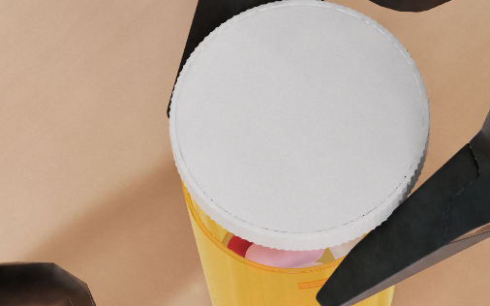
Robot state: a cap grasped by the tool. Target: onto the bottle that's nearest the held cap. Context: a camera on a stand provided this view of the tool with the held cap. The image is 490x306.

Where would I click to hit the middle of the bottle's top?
[293, 166]
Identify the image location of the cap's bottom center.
[300, 129]
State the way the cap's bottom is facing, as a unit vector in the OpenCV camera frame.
[0.02, 0.37, 0.93]
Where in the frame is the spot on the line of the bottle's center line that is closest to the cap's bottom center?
[291, 134]
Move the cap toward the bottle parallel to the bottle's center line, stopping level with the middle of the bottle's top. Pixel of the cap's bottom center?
[302, 161]
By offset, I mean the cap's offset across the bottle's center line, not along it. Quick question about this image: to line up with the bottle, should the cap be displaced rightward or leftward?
It should be displaced leftward.
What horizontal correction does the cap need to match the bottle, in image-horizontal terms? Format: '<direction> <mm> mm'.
left 1.7 mm
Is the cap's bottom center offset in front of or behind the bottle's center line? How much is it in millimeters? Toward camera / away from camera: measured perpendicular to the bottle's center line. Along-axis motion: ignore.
behind, 0.8 mm
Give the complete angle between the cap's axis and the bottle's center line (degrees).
0°
